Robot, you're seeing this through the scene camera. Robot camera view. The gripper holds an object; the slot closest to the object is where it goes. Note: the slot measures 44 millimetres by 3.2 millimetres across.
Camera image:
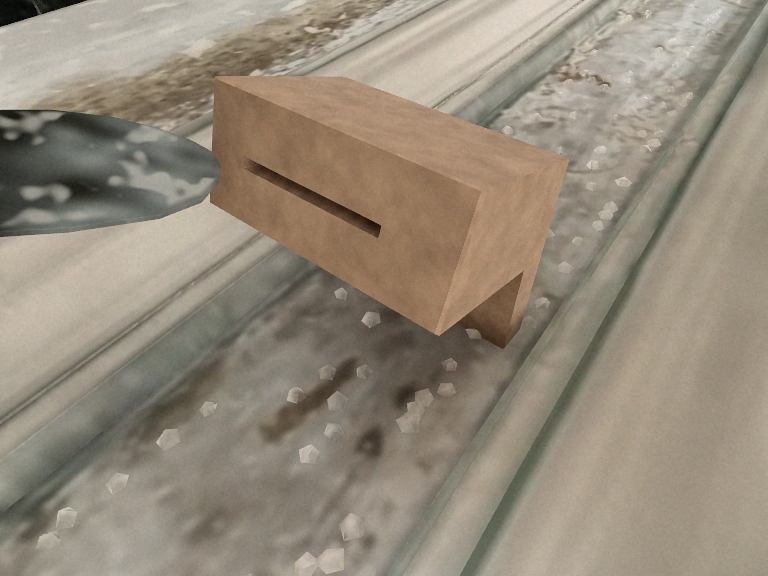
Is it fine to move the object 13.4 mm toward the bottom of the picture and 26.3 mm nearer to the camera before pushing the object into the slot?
Not yet. Tilt the object's back end 3 degrees toward the bottom of the picture, pivoting on its leading end. Twist it 11 degrees anticlockwise, as seen from its back end. Then make that move, and guide it straight in.
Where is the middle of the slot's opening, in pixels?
[306, 194]
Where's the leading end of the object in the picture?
[212, 153]
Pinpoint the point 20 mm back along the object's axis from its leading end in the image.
[137, 158]
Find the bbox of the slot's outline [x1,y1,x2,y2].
[242, 155, 381, 238]
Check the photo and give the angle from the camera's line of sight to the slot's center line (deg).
45 degrees
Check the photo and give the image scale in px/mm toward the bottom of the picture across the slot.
4.4
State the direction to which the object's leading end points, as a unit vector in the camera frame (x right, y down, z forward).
[0.57, -0.26, 0.78]
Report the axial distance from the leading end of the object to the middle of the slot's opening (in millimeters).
3.4 mm
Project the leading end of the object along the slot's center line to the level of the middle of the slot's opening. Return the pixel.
[223, 152]
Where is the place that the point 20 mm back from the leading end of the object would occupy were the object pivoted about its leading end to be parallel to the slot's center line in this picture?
[138, 163]
